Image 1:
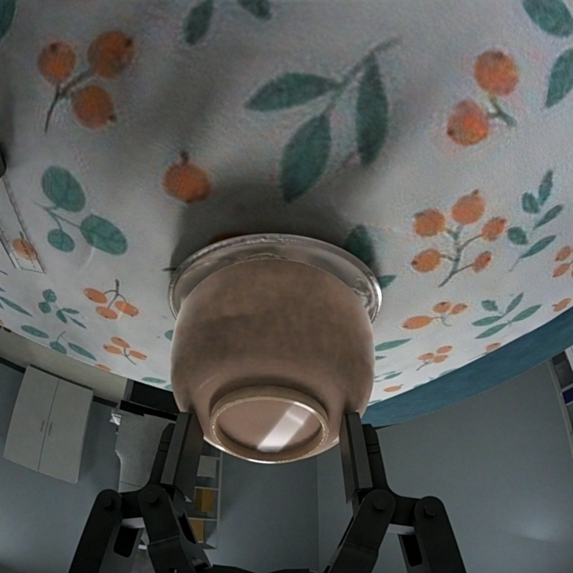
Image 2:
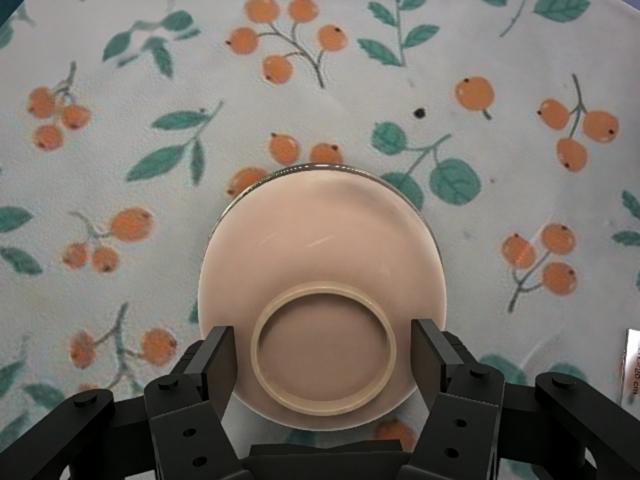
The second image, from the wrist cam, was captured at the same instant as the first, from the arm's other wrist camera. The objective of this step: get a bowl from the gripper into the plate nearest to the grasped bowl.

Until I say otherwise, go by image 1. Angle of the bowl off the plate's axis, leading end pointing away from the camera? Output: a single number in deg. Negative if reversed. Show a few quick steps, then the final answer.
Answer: If it were straight, the bowl would be seen about 64° from end-on
It's seen about 39° from end-on
Its back end leans 64 - 39 = 25° closer to the camera, so its leading end points farther from the camera
Final answer: 25

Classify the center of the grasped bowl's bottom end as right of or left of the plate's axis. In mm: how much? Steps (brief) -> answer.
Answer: Leading end at [273, 352], plate at [274, 317]
Gap along the axis ≈ 29.1 mm
Pushed straight in, it lands at [274, 312]
Its miss has a component of 0.3 px left
Scale that way ≈ 1.53 px/mm
Offset = 0.3 / 1.53 = 0.2 mm
Final answer: 0.2 mm left

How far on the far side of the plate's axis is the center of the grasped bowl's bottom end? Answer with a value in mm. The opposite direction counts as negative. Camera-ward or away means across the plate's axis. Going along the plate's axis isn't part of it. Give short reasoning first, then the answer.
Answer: Leading end at [273, 352], plate at [274, 317]
Gap along the axis ≈ 29.1 mm
Pushed straight in, it lands at [274, 312]
Its miss has a component of 5.0 px closer to the camera
Scale that way ≈ 0.84 px/mm
Offset = 5.0 / 0.84 = 6.0 mm
Final answer: -6.0

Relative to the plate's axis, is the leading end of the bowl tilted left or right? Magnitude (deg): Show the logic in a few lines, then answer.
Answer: Leading end at [273, 352]
50 mm back along its center line: [269, 419]
If it were straight, that would be at [271, 436]
The difference has a component of 2.1 px left
At about 2.04 px/mm, that's 2.1 / 2.04 = 1.0 mm
Its back end leans asin(1.0 / 50) = 1° that way, so its leading end points right
Final answer: 1° right

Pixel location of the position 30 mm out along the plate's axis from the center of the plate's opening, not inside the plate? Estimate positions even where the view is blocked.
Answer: [273, 358]

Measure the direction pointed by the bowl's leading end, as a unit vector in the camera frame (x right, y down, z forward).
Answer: [0.00, -0.44, 0.90]

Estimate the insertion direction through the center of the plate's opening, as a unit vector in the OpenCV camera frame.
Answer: [0.00, -0.78, 0.63]

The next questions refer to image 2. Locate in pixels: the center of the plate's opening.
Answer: [321, 280]

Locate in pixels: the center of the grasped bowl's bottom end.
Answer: [321, 289]

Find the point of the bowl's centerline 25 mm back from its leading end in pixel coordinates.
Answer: [322, 312]

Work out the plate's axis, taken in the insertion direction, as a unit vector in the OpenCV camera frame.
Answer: [0.00, 0.15, 0.99]

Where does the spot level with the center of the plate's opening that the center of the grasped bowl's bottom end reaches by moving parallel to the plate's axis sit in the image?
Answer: [321, 291]
